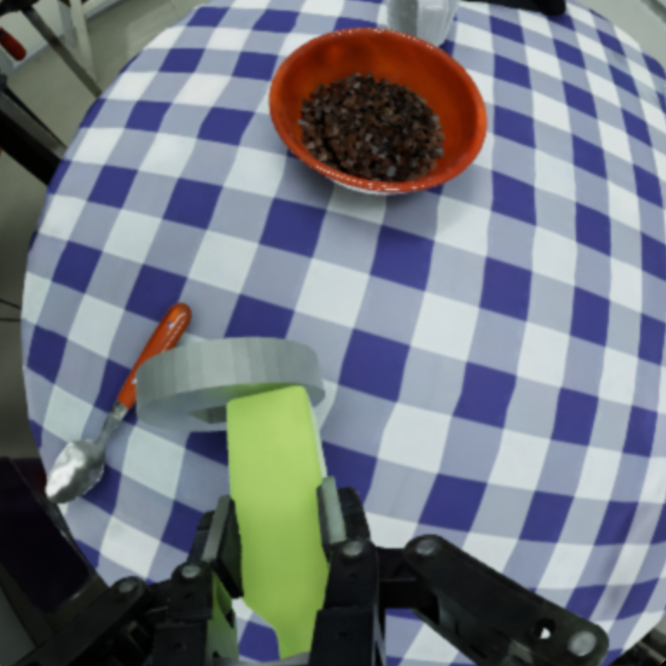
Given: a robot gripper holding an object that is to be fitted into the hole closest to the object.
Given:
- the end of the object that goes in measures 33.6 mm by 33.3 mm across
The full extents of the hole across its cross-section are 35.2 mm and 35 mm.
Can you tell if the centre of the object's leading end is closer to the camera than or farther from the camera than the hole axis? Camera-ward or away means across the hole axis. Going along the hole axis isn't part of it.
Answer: closer

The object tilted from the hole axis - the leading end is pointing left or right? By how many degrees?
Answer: right, 3°

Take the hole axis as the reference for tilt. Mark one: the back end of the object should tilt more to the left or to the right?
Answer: right

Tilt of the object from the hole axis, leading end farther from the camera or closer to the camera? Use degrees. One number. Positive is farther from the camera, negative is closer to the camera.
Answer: 15

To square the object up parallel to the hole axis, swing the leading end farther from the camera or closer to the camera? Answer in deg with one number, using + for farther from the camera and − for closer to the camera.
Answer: -15

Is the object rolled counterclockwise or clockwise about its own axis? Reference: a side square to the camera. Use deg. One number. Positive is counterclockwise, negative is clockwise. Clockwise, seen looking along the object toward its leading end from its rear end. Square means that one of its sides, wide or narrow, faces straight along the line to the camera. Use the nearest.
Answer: 11
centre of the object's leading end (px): (273, 407)
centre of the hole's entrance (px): (232, 413)
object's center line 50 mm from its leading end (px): (286, 519)
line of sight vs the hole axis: 77°
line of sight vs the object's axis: 62°
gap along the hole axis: 4.1 mm
